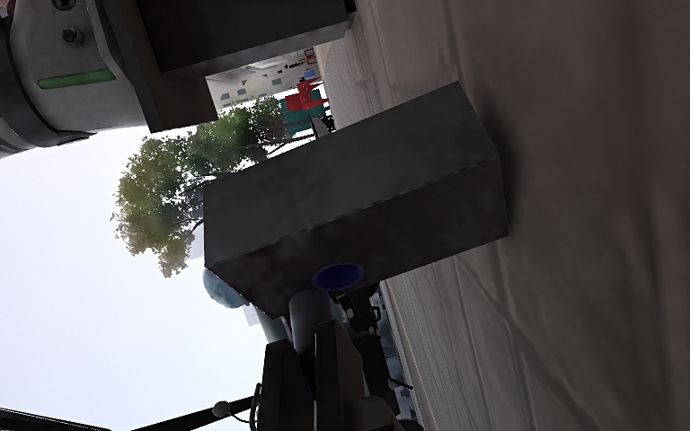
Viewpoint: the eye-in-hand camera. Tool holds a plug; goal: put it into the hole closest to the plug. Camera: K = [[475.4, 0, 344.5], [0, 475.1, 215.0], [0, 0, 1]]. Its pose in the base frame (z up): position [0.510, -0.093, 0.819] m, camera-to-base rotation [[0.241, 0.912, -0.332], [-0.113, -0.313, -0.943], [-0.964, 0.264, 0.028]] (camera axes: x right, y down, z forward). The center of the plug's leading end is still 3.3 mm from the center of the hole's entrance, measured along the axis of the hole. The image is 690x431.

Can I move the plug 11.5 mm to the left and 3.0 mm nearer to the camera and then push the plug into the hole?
Not yet. That move goes the wrong way. Move the plug 11.5 mm to the right and 3.0 mm nearer to the camera. Then push it straight in.
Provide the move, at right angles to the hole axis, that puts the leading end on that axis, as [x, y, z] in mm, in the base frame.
[-0.5, 1.5, -11.8]
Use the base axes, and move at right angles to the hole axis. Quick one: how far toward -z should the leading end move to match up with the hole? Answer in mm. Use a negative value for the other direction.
11.8
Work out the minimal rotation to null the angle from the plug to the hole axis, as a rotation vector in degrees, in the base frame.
[0, 1, 0]
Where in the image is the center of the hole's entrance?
(338, 277)
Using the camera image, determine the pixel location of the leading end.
(309, 295)
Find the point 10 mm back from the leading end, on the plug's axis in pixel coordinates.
(313, 321)
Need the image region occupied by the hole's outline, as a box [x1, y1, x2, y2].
[315, 264, 360, 288]
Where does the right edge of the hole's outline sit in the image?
(360, 272)
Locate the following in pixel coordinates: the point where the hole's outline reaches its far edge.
(339, 288)
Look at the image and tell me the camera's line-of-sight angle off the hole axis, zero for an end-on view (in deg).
60
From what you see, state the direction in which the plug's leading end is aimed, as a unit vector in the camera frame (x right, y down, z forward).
[-0.18, -0.78, 0.60]
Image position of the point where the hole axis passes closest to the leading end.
(340, 285)
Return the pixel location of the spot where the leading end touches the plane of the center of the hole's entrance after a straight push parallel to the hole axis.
(307, 287)
